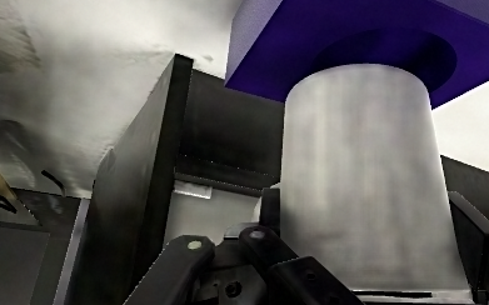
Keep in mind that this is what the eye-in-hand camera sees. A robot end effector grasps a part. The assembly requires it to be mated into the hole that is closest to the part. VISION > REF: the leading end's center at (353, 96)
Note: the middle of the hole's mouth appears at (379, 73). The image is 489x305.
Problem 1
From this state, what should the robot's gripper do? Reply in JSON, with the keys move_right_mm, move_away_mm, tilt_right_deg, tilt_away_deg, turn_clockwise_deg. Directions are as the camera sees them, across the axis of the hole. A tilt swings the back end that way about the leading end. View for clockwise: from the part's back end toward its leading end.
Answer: {"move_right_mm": 12.2, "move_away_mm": 0.2, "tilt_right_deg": -1, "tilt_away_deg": -2, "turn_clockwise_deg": 0}

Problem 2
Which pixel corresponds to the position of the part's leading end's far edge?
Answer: (356, 121)

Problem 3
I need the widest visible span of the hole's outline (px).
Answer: 149

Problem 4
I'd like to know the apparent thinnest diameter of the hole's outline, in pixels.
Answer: 77

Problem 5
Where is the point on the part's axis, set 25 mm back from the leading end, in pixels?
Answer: (356, 146)

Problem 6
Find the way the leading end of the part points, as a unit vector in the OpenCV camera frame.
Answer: [0.03, -0.92, 0.38]

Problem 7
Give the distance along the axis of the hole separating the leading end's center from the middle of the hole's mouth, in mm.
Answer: 10.8

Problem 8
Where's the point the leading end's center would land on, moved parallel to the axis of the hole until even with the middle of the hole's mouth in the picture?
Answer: (352, 76)

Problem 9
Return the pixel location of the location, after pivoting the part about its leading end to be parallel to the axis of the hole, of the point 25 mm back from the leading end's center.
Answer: (355, 146)

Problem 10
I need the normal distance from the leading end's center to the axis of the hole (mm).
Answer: 12.2
